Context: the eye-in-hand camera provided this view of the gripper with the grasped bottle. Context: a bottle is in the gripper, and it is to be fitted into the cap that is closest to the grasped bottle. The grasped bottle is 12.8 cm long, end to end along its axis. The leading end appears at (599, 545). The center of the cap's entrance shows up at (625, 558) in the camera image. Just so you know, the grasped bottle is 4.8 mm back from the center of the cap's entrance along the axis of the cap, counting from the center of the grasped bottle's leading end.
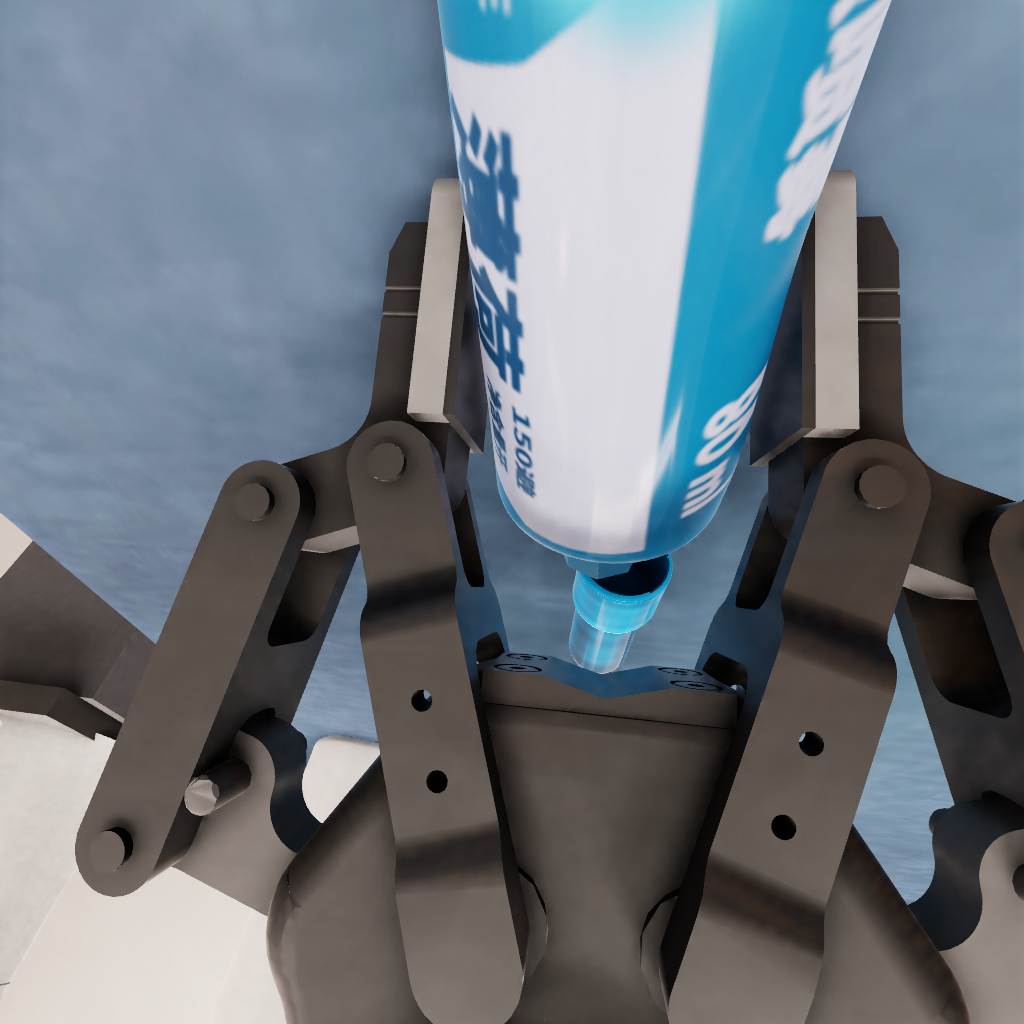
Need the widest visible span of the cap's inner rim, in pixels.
86 px
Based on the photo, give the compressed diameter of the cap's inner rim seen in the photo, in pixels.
67 px
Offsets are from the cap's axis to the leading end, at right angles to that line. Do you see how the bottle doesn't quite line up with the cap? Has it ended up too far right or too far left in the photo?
It's ended up too far left.
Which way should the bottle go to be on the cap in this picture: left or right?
right
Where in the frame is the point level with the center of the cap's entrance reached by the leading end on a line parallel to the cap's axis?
(596, 557)
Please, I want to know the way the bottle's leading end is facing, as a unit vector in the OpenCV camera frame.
[0.06, 0.64, 0.76]
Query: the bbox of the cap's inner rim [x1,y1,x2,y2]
[583, 526, 667, 594]
